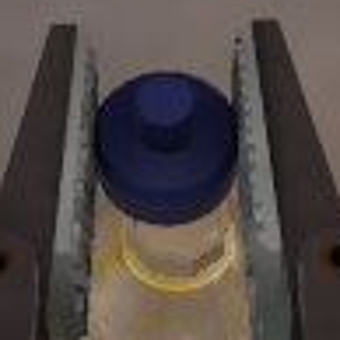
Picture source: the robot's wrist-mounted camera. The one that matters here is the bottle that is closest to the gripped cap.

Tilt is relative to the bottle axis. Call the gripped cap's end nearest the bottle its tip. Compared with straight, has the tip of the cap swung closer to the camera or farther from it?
farther
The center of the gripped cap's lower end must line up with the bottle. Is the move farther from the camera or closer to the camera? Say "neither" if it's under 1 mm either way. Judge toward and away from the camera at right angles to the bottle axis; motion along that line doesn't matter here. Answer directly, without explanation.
closer
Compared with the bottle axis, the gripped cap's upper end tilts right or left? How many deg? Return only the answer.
left, 1°
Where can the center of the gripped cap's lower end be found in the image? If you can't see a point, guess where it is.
(166, 160)
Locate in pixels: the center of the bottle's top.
(178, 215)
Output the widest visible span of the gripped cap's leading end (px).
142 px
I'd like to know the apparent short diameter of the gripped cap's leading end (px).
127 px
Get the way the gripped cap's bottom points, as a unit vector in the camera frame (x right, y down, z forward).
[0.04, 0.45, 0.89]
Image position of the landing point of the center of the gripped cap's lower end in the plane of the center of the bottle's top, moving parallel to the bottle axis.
(166, 201)
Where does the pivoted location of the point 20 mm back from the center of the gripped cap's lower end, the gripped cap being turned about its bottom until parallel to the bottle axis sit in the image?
(166, 94)
